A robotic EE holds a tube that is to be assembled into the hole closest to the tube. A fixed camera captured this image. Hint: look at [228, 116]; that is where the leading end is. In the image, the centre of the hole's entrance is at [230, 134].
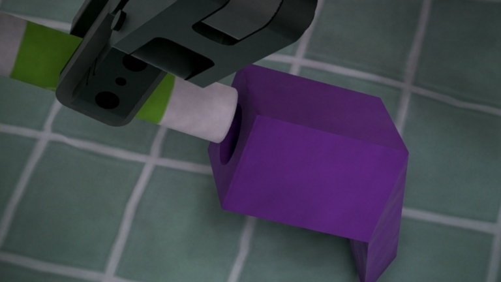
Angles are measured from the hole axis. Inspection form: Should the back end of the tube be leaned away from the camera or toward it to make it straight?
The back end should be leaned 3° toward the camera.

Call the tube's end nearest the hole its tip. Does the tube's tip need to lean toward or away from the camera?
It needs to lean away from the camera.

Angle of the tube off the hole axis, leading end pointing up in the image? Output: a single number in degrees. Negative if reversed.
-4

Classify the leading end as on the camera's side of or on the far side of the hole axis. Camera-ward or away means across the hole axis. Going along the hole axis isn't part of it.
camera's side
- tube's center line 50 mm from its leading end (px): [58, 61]
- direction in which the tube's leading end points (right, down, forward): [0.93, 0.29, 0.23]
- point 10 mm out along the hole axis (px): [197, 126]
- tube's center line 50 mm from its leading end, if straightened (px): [56, 73]
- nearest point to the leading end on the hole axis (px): [220, 131]
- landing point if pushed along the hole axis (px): [238, 118]
